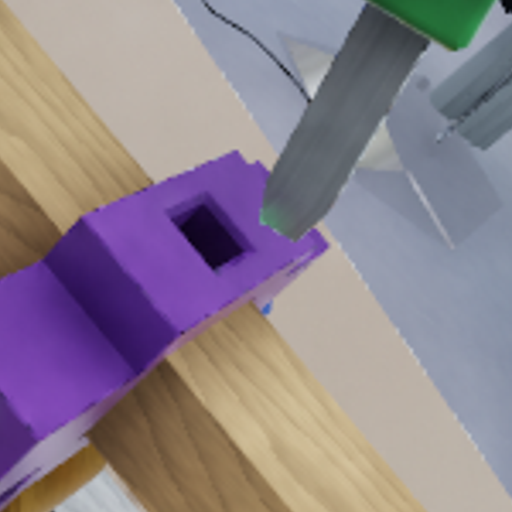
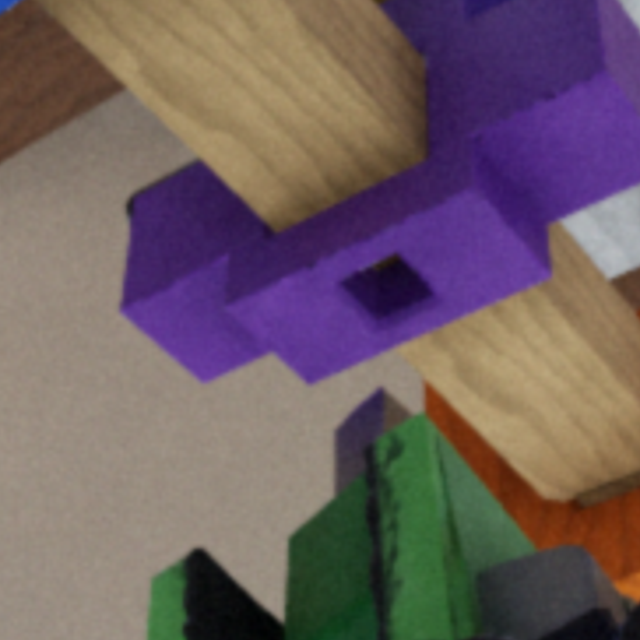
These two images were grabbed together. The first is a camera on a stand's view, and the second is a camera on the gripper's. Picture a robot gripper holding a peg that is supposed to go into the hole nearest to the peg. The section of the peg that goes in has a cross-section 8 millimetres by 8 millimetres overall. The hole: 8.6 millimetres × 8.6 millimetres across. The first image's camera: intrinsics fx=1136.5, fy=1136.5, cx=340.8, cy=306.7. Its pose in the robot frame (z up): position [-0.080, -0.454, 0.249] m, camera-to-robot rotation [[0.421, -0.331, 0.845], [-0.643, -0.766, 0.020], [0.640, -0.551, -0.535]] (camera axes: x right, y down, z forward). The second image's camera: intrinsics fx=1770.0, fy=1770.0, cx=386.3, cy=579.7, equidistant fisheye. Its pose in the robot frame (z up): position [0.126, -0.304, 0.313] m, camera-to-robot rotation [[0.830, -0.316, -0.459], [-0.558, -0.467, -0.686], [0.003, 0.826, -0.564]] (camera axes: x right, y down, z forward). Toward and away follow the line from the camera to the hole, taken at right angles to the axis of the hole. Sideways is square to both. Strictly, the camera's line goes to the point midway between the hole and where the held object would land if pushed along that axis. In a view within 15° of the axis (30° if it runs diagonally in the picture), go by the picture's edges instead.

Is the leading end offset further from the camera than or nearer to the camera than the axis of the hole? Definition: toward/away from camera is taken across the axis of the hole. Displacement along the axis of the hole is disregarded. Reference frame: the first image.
Nearer
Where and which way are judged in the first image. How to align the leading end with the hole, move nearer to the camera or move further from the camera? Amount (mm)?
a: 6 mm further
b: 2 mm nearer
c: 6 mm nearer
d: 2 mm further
a
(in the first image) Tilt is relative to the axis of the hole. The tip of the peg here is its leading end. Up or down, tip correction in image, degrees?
Up 15.0°
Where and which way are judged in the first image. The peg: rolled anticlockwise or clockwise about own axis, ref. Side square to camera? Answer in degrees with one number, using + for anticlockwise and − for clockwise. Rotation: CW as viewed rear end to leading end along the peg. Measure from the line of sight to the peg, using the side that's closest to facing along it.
-3.3
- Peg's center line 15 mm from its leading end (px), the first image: [343, 119]
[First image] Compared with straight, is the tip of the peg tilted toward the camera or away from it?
The tip is tilted 15.7° toward the camera.
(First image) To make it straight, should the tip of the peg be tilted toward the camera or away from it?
The tip should be tilted 15.7° away from the camera.
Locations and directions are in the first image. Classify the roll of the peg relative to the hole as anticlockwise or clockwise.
Anticlockwise
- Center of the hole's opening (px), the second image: [386, 293]
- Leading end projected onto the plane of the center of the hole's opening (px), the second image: [380, 339]
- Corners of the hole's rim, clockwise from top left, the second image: [332, 286], [397, 255], [440, 300], [376, 329]
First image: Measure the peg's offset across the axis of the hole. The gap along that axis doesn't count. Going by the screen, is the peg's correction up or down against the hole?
The correction is up on the screen.
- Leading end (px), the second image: [380, 411]
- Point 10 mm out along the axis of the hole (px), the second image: [386, 355]
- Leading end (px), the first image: [280, 228]
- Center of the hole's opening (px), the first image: [211, 232]
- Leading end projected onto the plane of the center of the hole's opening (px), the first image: [223, 283]
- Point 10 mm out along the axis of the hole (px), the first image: [258, 184]
